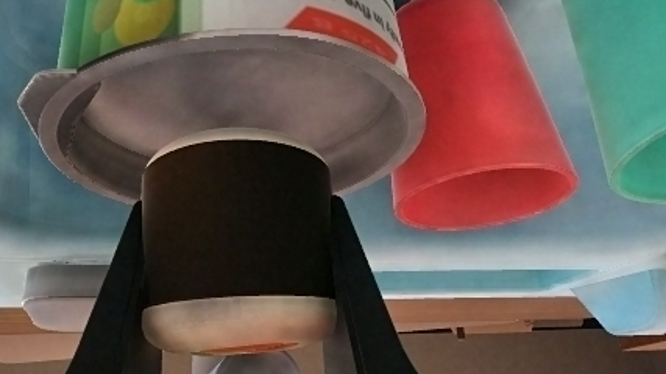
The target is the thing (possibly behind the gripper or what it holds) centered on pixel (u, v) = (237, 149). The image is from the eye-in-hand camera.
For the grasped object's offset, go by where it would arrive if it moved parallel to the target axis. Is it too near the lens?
No
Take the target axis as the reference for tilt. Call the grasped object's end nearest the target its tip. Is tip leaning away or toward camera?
toward
